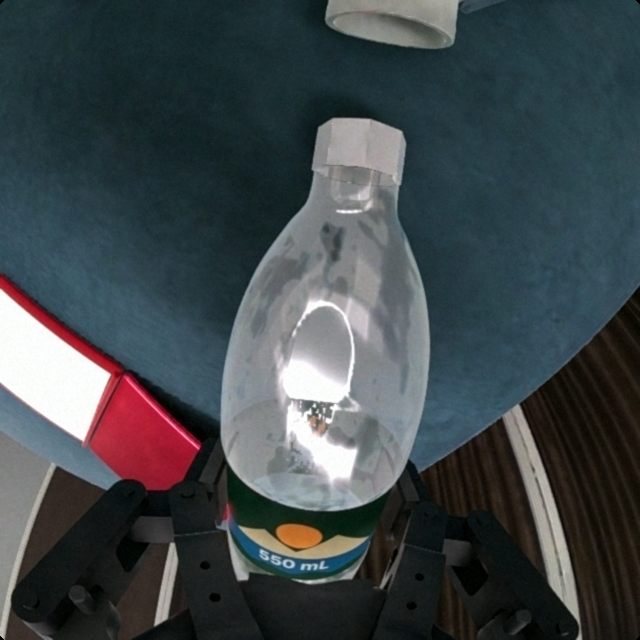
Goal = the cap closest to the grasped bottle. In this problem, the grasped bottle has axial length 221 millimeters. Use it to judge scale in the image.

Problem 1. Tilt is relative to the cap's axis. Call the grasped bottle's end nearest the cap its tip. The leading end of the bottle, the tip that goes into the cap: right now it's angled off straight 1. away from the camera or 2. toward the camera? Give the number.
1
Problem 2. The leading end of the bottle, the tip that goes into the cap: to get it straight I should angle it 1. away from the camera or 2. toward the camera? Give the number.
2
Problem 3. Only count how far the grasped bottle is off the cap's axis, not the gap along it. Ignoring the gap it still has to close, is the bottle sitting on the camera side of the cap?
No
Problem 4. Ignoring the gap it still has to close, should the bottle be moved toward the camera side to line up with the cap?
Yes
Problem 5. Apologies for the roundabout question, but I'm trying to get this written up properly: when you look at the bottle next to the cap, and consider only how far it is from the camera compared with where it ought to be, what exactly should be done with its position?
Move it closer to the camera
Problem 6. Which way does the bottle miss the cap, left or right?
left
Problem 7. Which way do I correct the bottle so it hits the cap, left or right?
right
